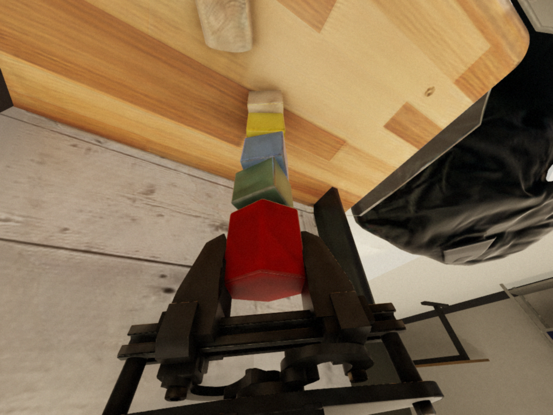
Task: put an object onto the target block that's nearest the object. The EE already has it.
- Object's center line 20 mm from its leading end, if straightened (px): (266, 251)
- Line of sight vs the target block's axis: 49°

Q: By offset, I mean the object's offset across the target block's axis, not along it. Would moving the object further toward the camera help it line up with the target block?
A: Yes

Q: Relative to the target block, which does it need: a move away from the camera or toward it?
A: toward
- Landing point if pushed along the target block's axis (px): (265, 212)
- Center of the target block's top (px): (264, 209)
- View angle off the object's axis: 54°
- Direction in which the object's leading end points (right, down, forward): [-0.07, -0.76, 0.65]
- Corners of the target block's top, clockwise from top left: (230, 204), (275, 185), (295, 214), (255, 228)
